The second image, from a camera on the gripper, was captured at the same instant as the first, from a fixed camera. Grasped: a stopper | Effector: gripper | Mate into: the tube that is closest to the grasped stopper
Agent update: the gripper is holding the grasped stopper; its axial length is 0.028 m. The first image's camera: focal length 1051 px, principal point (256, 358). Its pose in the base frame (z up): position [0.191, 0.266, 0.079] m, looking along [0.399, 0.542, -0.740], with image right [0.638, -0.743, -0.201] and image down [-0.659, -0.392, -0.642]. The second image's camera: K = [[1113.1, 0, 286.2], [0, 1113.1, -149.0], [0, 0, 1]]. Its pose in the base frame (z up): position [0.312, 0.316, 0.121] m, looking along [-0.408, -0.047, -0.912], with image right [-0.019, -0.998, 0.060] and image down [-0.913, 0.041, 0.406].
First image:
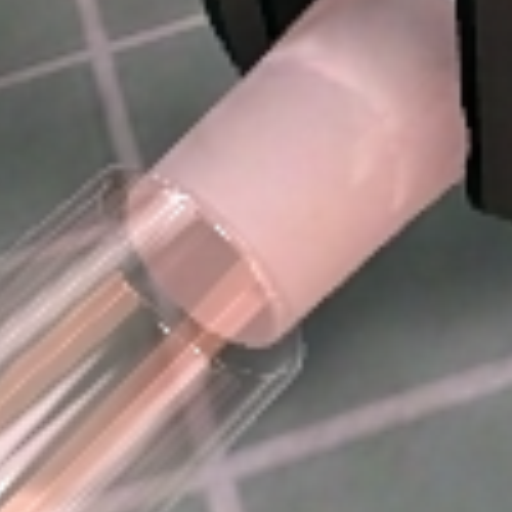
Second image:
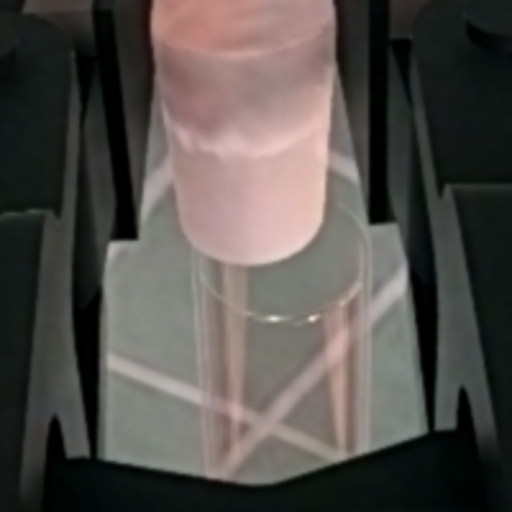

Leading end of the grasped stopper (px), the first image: (197, 272)
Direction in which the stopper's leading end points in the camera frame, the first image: [-0.64, 0.66, -0.40]
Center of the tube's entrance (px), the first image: (196, 278)
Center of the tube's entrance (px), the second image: (281, 249)
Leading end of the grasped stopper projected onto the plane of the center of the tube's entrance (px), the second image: (252, 231)
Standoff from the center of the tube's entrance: 2.3 mm
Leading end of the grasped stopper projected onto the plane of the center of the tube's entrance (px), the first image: (177, 292)
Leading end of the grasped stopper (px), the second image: (251, 215)
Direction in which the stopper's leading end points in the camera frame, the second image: [0.02, 0.91, 0.41]
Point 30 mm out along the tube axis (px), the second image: (275, 16)
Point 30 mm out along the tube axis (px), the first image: (435, 50)
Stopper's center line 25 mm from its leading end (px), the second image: (243, 24)
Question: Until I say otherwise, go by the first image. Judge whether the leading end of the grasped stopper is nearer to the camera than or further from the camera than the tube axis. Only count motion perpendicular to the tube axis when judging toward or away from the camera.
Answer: Further
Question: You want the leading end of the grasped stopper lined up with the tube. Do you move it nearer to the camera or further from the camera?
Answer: Nearer
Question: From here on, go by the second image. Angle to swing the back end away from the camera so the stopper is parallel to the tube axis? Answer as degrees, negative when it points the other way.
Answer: 0
